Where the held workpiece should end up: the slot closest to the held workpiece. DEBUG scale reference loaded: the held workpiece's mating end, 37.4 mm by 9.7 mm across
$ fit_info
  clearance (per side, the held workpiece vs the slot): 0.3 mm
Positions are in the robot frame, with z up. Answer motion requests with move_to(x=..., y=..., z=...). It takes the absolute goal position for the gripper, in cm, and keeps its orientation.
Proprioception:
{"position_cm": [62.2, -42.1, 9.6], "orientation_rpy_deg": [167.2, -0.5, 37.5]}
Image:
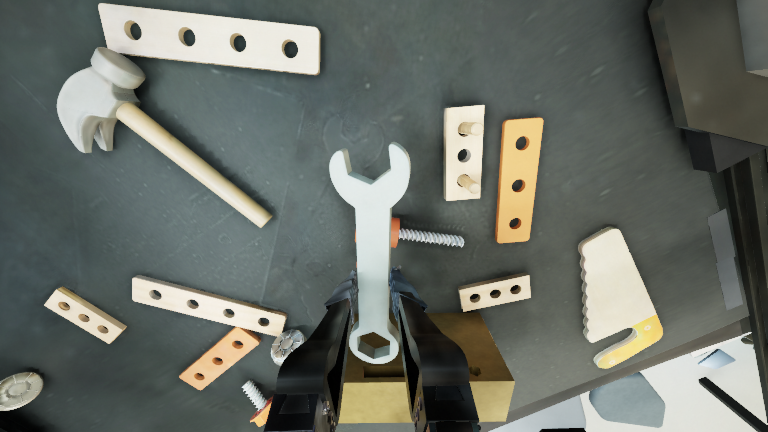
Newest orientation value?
[167.2, -0.5, 37.5]
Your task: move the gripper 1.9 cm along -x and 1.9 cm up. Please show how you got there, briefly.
Now at [62.2, -42.1, 9.6]
Move by [-1.9, 0.0, 1.9]
x: 62.2 - 1.9 = 60.3
y: -42.1 + 0.0 = -42.1
z: 9.6 + 1.9 = 11.5
Answer: move_to(x=60.3, y=-42.1, z=11.5)
